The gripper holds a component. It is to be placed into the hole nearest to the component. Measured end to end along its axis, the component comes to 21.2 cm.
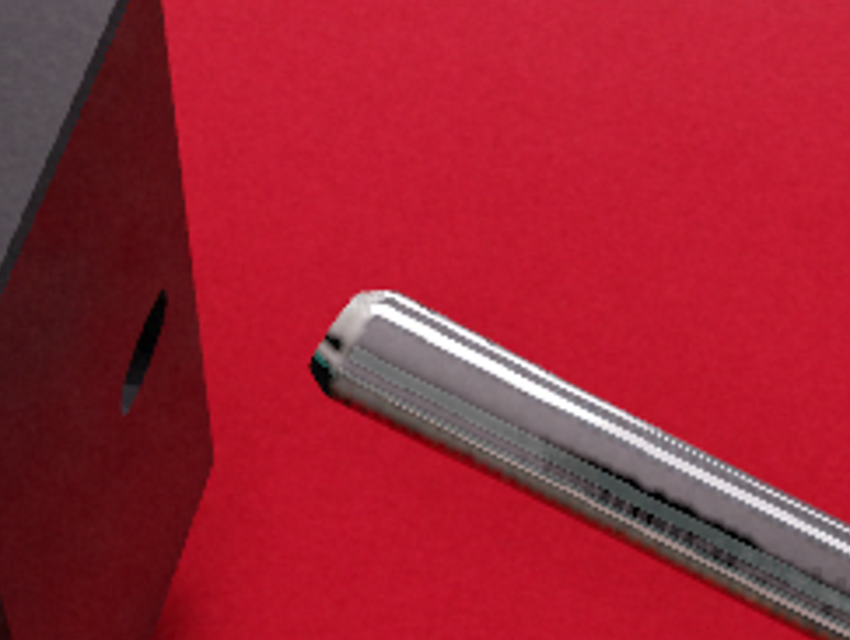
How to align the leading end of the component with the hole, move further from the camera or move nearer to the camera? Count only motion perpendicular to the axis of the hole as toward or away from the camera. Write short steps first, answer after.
Leading end at [335, 330], hole at [144, 351]
Gap along the axis ≈ 15.2 mm
Pushed straight in, it lands at [143, 290]
Its miss has a component of 13.2 px nearer to the camera
Scale that way ≈ 3.18 px/mm
Offset = 13.2 / 3.18 = 4.2 mm
So: further

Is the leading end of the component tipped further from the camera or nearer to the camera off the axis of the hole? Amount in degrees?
5 degrees further

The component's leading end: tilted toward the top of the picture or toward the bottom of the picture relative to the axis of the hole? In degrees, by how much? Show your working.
Leading end at [335, 330]
30 mm back along its center line: [690, 515]
If it were straight, that would be at [729, 410]
The difference has a component of 111.2 px toward the bottom of the picture
At about 13.72 px/mm, that's 111.2 / 13.72 = 8.1 mm
Its rear end leans asin(8.1 / 30) = 16° that way, so its leading end points toward the top of the picture
So: 16 degrees up

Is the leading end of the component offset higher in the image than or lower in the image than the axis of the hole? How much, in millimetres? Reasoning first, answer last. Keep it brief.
Leading end at [335, 330], hole at [144, 351]
Gap along the axis ≈ 15.2 mm
Pushed straight in, it lands at [143, 290]
Its miss has a component of 58.8 px toward the top of the picture
Scale that way ≈ 12.92 px/mm
Offset = 58.8 / 12.92 = 4.6 mm
So: 4.6 mm higher
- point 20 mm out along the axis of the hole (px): [392, 402]
